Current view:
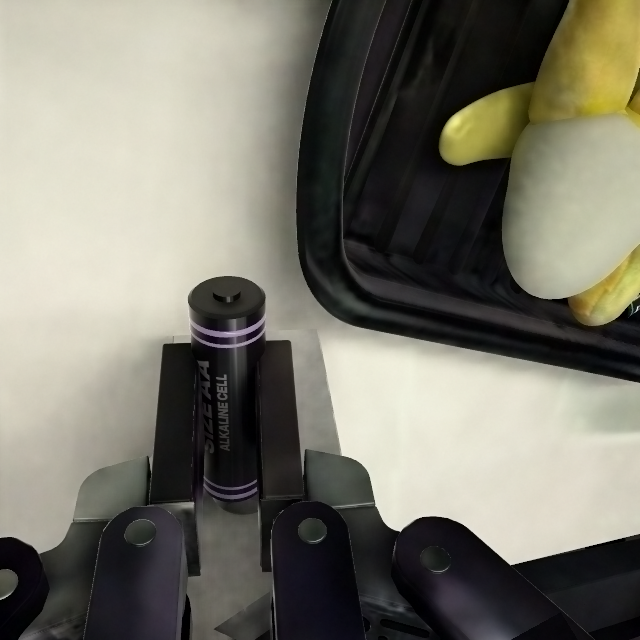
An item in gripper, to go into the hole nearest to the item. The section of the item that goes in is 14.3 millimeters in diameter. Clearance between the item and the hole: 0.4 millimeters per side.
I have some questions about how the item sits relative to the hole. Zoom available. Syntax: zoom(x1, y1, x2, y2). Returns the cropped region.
zoom(130, 270, 460, 600)
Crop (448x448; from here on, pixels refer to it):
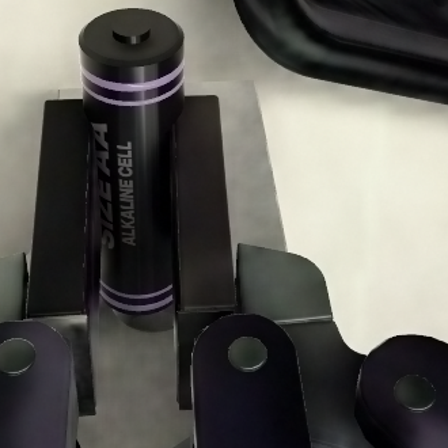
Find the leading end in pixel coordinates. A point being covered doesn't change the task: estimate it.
(141, 283)
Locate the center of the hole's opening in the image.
(155, 293)
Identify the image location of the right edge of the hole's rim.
(201, 289)
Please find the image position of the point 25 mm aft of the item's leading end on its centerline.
(136, 168)
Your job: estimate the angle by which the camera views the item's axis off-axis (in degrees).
42
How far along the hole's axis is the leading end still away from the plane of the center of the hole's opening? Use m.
0.0026 m
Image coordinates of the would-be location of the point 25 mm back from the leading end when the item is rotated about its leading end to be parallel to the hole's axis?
(136, 180)
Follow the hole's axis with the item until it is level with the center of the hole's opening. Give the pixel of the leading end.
(141, 293)
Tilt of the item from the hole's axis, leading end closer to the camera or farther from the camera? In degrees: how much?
6 deg closer
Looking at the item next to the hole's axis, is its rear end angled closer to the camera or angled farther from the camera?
Farther
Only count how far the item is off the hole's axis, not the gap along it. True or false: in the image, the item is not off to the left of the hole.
False
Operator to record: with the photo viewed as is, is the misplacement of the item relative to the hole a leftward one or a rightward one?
Leftward
